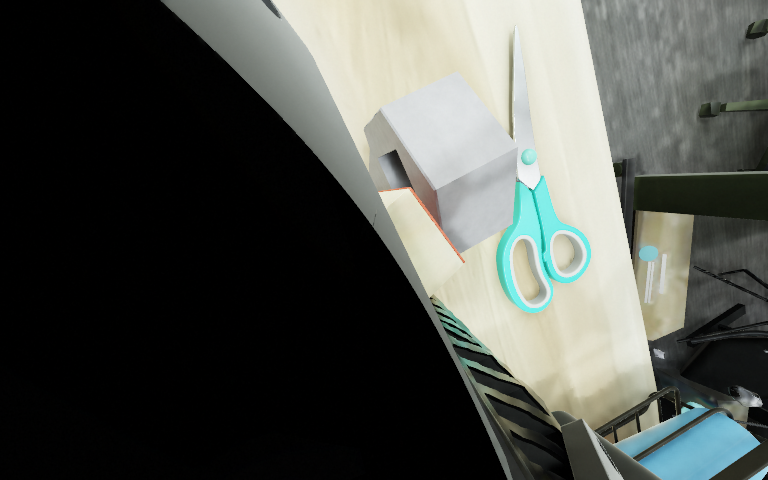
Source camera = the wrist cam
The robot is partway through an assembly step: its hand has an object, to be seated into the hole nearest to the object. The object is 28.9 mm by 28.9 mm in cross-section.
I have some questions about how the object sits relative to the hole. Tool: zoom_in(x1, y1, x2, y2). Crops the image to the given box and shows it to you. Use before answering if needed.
zoom_in(280, 60, 620, 400)
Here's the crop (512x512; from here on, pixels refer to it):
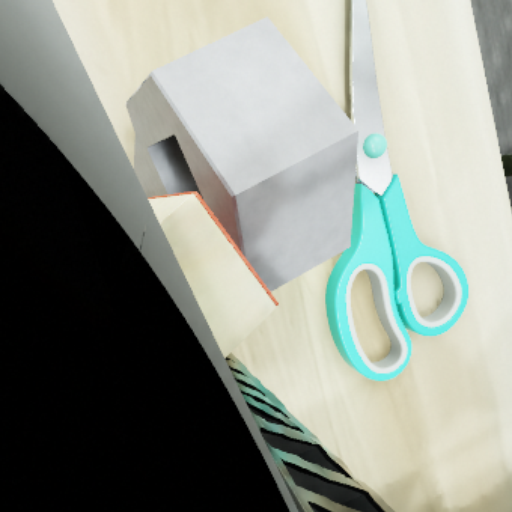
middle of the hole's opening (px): (183, 195)
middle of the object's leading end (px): (208, 245)
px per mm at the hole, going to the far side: 1.0
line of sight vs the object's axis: 74°
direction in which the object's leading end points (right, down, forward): [0.73, -0.66, 0.16]
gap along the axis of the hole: 6.2 mm
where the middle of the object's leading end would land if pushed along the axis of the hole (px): (232, 233)
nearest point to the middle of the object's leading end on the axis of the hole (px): (163, 205)
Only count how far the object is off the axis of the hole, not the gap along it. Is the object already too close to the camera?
Yes
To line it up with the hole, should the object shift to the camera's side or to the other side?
the other side
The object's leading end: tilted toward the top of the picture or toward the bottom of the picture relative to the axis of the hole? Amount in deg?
up, 14°
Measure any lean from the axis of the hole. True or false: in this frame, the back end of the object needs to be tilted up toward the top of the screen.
True
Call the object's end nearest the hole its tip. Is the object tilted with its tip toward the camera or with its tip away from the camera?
It's tilted 3° with its tip away from the camera.
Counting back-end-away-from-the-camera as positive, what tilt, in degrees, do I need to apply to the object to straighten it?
3 degrees
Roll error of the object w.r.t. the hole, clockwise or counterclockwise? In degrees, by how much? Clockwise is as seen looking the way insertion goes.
0°
